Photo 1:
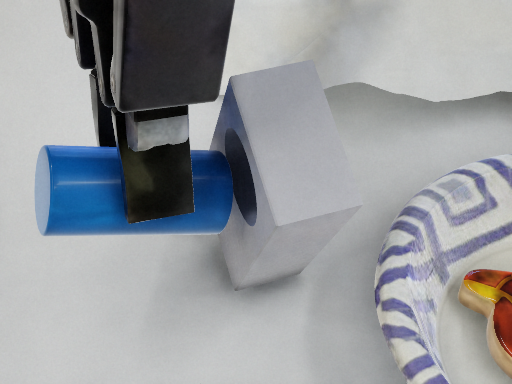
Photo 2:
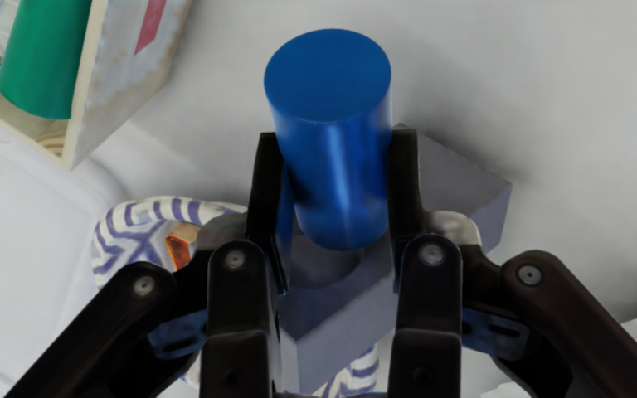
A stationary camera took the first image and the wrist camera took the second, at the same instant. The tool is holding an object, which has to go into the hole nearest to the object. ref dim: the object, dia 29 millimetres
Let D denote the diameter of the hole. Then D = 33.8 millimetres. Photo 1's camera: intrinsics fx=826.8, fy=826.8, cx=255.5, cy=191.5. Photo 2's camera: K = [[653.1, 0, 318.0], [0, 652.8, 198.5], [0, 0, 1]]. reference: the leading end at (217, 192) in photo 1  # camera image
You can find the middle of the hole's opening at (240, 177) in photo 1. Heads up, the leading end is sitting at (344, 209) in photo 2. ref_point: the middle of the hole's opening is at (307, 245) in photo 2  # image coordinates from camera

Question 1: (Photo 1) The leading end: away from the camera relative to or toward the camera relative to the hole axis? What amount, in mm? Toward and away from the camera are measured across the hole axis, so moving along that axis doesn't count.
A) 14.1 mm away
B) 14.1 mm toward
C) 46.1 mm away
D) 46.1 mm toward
A
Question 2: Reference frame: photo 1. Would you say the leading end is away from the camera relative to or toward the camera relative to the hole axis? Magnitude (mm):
Away, 14.1 mm
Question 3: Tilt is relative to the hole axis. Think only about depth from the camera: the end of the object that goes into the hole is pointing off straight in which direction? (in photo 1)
Away from the camera
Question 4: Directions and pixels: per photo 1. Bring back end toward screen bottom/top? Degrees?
Toward screen bottom, 13°
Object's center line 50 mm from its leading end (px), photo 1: (73, 190)
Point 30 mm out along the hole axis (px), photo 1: (152, 197)
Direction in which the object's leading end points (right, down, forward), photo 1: [0.91, 0.01, 0.42]
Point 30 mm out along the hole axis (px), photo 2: (303, 166)
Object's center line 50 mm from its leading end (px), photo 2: (330, 101)
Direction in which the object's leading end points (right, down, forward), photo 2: [0.10, 0.53, 0.84]
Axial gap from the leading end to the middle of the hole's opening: 5.9 mm
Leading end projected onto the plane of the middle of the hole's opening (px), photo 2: (344, 224)
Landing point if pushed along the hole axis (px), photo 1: (233, 188)
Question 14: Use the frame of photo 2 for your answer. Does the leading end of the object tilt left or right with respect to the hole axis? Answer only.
Right
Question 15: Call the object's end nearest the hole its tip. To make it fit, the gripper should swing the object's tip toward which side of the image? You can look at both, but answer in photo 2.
Left
